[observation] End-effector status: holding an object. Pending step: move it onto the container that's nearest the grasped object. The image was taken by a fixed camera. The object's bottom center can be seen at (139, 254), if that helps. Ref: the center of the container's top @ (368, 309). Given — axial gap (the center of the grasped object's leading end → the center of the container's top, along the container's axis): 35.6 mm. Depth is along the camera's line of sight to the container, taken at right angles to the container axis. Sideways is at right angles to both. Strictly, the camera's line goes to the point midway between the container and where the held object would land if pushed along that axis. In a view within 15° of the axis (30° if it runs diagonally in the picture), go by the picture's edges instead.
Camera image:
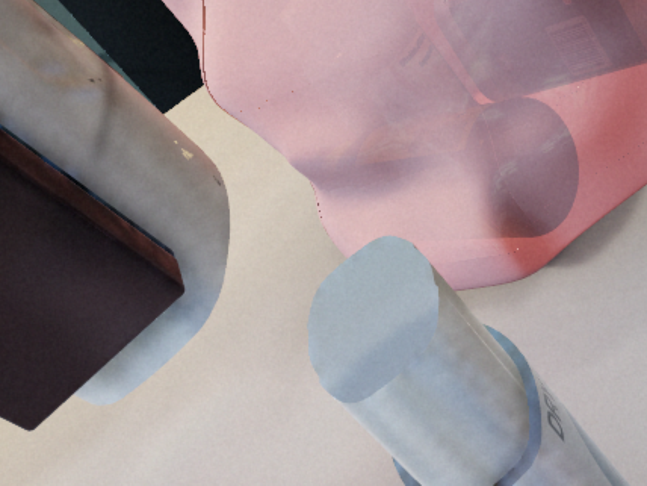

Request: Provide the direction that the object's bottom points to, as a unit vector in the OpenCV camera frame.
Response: [0.52, 0.62, 0.58]
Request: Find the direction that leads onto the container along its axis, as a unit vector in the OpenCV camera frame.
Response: [0.56, 0.73, 0.39]
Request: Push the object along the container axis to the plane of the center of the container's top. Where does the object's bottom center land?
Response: (308, 417)
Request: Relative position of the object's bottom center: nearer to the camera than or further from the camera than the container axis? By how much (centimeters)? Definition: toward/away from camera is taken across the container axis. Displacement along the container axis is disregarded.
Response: 1.02 cm nearer
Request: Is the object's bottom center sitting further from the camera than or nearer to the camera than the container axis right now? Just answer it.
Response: Nearer
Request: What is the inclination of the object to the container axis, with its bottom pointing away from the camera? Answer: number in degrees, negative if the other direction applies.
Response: 12
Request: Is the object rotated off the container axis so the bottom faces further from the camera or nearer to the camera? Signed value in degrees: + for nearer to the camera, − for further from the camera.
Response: -12
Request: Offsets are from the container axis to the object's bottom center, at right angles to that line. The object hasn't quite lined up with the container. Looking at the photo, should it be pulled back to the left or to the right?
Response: It should be pulled back to the right.
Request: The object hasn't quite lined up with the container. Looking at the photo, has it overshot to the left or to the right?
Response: It has overshot to the left.
